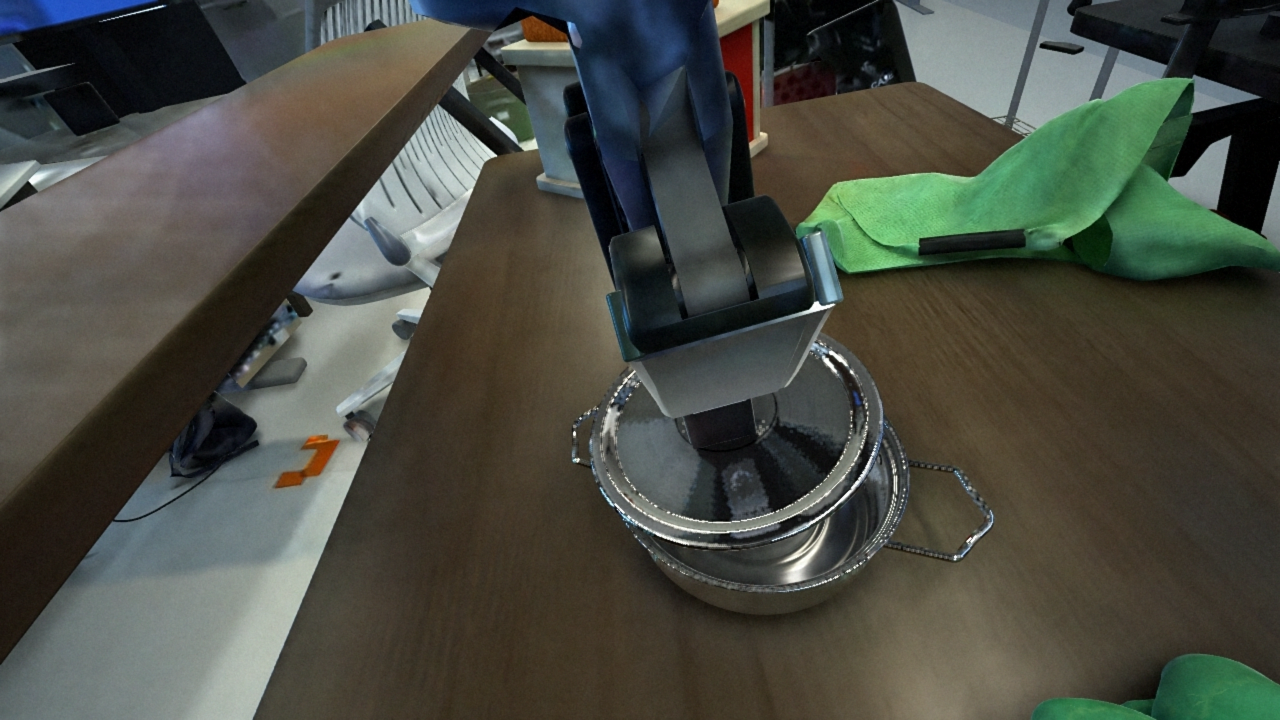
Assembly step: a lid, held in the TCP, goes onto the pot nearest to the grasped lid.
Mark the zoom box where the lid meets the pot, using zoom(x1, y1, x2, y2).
zoom(500, 130, 1070, 700)
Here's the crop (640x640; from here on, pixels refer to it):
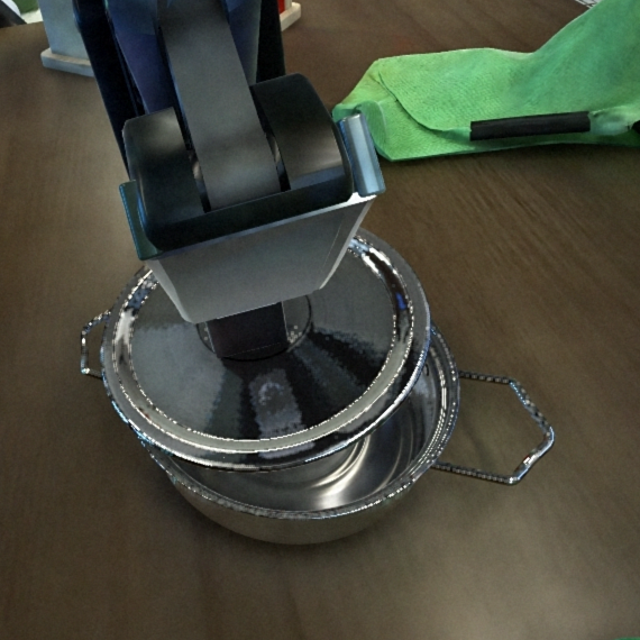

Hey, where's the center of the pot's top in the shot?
[282, 361]

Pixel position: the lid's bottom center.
[254, 322]

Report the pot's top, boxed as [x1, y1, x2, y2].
[122, 255, 458, 519]

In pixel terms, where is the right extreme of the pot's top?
[455, 358]

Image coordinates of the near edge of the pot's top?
[292, 520]

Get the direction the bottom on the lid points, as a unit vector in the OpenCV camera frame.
[0.28, 0.71, 0.65]

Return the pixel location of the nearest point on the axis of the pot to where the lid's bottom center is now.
[281, 337]

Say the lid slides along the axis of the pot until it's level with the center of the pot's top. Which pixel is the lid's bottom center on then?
[256, 346]

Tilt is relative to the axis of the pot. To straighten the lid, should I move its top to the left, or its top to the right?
Top to the right

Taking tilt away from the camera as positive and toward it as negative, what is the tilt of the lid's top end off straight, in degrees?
-2°

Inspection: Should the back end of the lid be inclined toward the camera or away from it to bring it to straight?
The back end should be inclined 2° away from the camera.

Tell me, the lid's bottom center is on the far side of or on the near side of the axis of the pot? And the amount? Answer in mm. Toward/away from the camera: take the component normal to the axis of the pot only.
Far side, 6.3 mm

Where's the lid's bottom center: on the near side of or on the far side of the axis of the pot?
Far side
